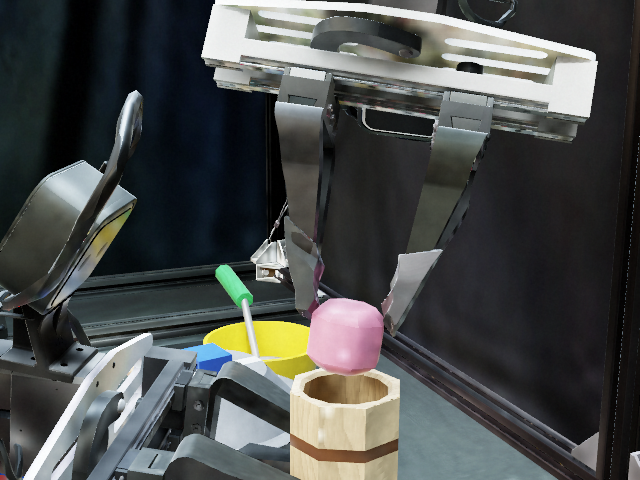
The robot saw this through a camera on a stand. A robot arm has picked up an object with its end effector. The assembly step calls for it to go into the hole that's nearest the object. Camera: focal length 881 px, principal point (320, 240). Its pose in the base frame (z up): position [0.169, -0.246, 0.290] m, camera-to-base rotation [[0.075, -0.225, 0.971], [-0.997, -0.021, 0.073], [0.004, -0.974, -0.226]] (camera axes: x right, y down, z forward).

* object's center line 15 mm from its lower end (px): (347, 330)

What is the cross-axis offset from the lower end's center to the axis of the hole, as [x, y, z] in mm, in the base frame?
[2.2, -2.0, 0.0]
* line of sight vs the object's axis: 72 deg
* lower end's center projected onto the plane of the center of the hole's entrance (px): (341, 387)
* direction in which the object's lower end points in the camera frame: [-0.15, 0.97, 0.18]
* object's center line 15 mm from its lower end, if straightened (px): (341, 330)

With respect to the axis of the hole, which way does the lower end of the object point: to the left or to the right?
left

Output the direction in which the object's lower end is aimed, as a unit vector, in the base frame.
[-0.06, 0.14, -0.99]

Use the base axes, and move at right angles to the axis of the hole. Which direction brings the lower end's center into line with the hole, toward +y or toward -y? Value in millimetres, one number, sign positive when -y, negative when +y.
2.0

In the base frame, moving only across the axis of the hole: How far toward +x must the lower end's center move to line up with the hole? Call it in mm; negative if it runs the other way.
2.2
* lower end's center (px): (341, 367)

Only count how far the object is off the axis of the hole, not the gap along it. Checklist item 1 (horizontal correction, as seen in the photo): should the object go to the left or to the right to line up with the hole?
Right

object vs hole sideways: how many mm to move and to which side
2.1 mm, right
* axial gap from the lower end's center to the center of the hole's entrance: 8.5 mm
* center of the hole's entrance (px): (346, 385)

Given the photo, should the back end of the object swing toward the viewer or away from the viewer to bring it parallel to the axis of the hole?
toward

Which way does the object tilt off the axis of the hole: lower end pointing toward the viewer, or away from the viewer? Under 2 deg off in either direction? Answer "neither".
toward

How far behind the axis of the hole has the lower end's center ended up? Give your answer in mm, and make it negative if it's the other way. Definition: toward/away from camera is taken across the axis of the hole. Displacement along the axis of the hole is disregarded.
-2.1

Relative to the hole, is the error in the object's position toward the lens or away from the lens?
Toward the lens
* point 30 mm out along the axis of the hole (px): (347, 312)
